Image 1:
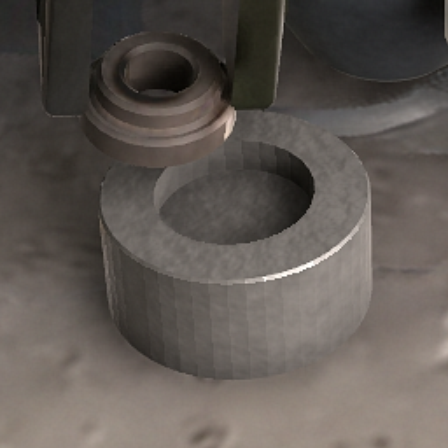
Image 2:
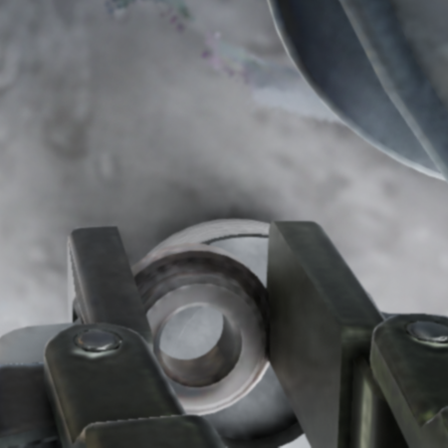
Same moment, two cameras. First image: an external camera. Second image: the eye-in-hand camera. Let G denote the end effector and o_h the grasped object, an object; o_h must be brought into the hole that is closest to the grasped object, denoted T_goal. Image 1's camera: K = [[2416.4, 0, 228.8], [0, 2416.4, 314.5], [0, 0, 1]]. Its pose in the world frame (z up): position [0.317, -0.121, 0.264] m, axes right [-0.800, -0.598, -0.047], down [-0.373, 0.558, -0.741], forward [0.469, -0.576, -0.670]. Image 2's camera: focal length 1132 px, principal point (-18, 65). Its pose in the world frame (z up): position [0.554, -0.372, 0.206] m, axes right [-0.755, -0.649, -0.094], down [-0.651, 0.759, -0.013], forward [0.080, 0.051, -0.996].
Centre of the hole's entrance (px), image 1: (234, 191)
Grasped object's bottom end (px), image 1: (157, 116)
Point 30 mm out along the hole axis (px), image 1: (224, 37)
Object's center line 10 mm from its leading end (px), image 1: (159, 69)
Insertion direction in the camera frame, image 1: [0.05, 0.74, 0.67]
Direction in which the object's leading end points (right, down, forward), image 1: [-0.05, 0.68, 0.73]
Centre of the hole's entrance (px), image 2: (252, 370)
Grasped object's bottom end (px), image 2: (186, 322)
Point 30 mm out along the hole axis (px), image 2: (284, 427)
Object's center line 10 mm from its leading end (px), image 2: (198, 344)
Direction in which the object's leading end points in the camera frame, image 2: [0.00, -0.08, 1.00]
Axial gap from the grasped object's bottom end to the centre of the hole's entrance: 9.1 mm
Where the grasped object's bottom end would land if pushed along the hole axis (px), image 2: (181, 310)
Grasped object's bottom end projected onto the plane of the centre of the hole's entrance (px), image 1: (161, 160)

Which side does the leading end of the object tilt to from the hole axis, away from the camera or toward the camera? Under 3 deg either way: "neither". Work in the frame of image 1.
Away

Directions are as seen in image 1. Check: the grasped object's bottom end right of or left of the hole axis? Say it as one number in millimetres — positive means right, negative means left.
-11.4

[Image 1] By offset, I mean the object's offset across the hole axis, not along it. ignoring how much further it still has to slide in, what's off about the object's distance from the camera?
it's too far

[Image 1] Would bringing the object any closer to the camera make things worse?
No

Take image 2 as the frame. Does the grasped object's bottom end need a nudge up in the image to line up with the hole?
No
